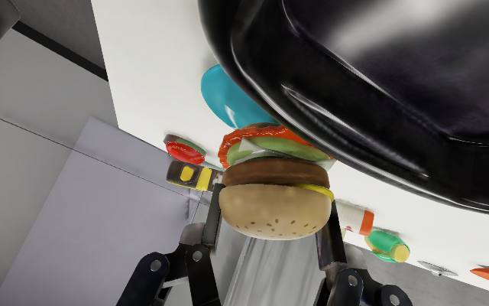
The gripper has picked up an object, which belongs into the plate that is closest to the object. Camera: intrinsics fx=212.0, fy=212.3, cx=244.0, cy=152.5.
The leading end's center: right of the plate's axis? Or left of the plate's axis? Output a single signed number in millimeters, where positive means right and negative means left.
3.5
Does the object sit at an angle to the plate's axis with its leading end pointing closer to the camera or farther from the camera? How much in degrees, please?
Farther, 10°
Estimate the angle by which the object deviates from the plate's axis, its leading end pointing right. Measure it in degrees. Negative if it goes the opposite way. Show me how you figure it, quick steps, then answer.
Leading end at (266, 138)
50 mm back along its center line: (264, 210)
If it were straight, that would be at (239, 205)
The difference has a component of 24.3 px right
At about 1.6 px/mm, that's 24.3 / 1.6 = 15.2 mm
Its back end leans asin(15.2 / 50) = 18° that way, so its leading end points left
Answer: -18
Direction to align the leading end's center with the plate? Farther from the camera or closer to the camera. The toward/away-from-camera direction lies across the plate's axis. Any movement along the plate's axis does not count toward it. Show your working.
Leading end at (266, 138), plate at (268, 120)
Gap along the axis ≈ 7.9 mm
Pushed straight in, it lands at (270, 129)
Its miss has a component of 8.1 px farther from the camera
Scale that way ≈ 0.63 px/mm
Offset = 8.1 / 0.63 = 12.9 mm
Answer: Closer
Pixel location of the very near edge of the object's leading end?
(272, 120)
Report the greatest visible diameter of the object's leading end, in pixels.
65 px
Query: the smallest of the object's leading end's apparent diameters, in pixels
32 px
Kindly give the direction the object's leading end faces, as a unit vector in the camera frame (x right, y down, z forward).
[0.07, -0.90, 0.43]
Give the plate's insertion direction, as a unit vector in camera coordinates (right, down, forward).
[0.38, -0.88, 0.27]
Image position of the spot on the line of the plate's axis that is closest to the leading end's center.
(264, 130)
